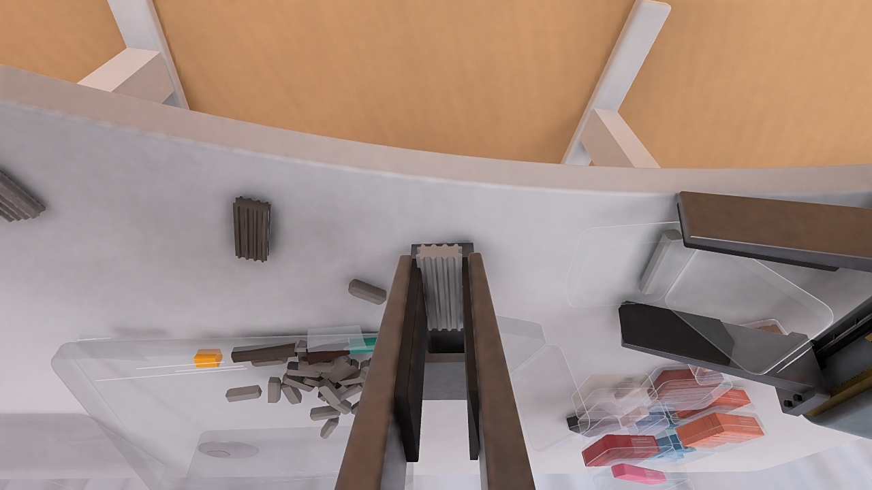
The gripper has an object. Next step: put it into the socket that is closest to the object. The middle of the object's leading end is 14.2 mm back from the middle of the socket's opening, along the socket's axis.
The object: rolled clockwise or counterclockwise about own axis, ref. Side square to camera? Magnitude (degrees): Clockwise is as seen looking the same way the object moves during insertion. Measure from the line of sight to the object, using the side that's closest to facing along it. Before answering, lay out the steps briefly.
Across its leading end, its midline runs from (425, 323) to (463, 323)
Square to the camera, that would run from (425, 324) to (463, 321)
So it's rolled about 6° clockwise
Answer: Clockwise, 6°
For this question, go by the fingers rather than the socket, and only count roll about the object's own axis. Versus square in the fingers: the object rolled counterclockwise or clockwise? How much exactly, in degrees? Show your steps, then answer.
Across its leading end, its midline runs from (425, 323) to (463, 323)
Square in the fingers, that would run from (425, 323) to (463, 322)
So it's rolled about 2° clockwise
Answer: Clockwise, 2°
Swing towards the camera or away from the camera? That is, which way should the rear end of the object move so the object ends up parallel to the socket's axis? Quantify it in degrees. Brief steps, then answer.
If it were straight, the object would be seen about 31° from end-on
It's seen about 38° from end-on
Its rear end leans 38 - 31 = 7° away from the camera, so its leading end points towards the camera
Answer: Towards, 7°
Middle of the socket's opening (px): (447, 341)
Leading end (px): (444, 323)
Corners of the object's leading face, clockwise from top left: (426, 315), (463, 315), (463, 331), (425, 330)
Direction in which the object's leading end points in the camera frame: [0.06, 0.76, 0.65]
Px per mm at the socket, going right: 2.5
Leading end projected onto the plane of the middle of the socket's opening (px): (445, 341)
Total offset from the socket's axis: 0.6 mm
